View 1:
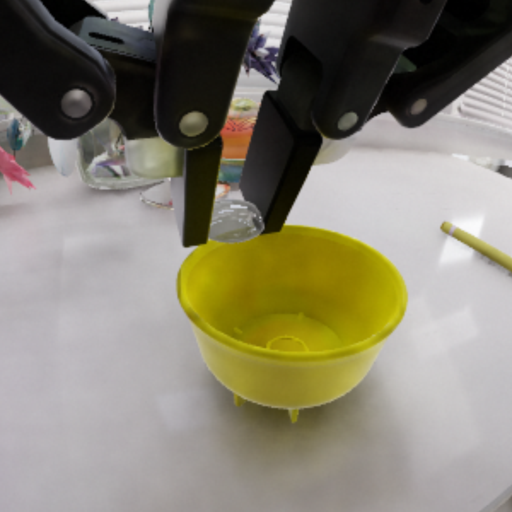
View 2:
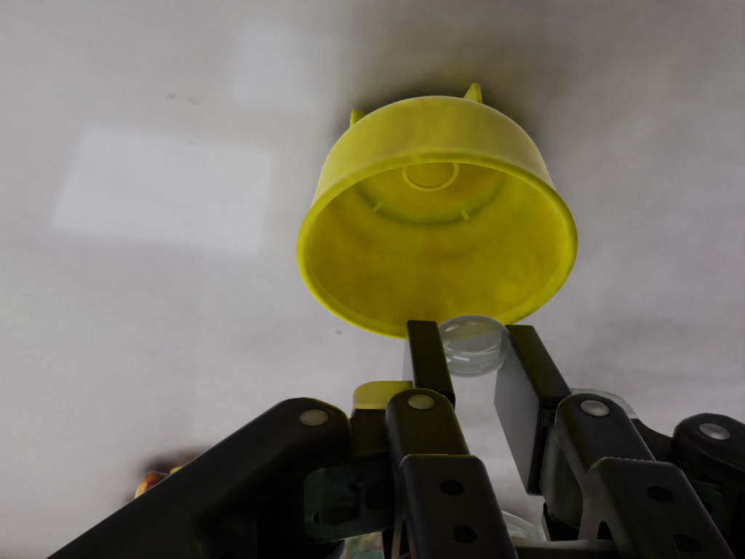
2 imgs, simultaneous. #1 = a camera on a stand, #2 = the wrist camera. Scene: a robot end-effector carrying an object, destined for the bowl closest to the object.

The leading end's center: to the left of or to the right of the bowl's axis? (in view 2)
Right

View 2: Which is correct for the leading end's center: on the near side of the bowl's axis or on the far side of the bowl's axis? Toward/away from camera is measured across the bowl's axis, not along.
Far side

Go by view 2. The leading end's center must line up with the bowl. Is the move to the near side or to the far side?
Near side

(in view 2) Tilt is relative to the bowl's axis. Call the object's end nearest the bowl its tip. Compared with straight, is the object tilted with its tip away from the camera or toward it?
It's tilted with its tip away from the camera.

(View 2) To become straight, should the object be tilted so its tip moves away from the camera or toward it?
It should be tilted so its tip moves toward the camera.
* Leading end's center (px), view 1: (230, 229)
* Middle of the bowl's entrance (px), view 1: (293, 270)
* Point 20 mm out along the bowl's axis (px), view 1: (299, 196)
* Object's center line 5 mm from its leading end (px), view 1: (230, 214)
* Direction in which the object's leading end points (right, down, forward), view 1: [-0.09, 0.85, 0.52]
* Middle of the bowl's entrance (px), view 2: (435, 263)
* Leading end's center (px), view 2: (468, 336)
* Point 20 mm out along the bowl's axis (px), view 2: (439, 340)
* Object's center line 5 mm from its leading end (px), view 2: (470, 353)
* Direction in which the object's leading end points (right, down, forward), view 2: [0.01, -0.73, 0.68]
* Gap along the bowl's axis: 4.1 mm
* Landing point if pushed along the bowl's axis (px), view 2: (467, 322)
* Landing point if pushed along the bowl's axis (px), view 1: (231, 242)
